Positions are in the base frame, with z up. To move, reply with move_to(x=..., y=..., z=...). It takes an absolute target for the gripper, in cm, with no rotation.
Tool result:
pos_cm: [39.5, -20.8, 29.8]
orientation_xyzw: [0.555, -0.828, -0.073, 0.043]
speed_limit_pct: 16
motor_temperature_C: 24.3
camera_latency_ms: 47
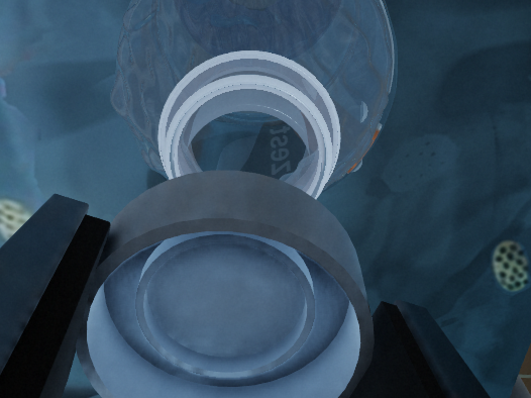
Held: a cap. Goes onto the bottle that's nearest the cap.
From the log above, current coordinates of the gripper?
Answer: [39.5, -20.8, 29.8]
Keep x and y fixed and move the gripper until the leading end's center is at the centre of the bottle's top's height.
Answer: move_to(x=39.5, y=-20.8, z=24.6)
